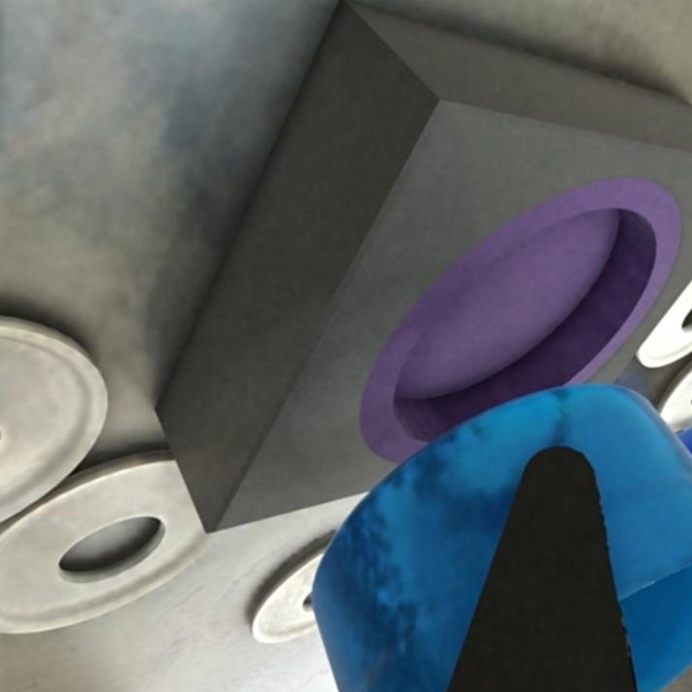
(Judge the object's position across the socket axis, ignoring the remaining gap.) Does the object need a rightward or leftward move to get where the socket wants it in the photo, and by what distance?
Rightward, 23 mm
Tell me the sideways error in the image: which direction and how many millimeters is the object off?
Left, 23 mm
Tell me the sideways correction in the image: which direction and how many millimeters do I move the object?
Right, 23 mm
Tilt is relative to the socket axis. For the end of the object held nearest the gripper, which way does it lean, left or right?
left
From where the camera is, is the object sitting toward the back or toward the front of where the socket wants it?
front
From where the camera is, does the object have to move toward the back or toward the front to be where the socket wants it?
back
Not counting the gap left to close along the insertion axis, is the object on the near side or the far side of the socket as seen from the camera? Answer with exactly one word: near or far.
near
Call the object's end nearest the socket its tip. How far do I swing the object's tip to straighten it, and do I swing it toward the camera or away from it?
6°, toward the camera
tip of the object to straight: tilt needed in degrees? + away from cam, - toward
-6°
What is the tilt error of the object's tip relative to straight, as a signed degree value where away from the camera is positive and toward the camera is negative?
+6°
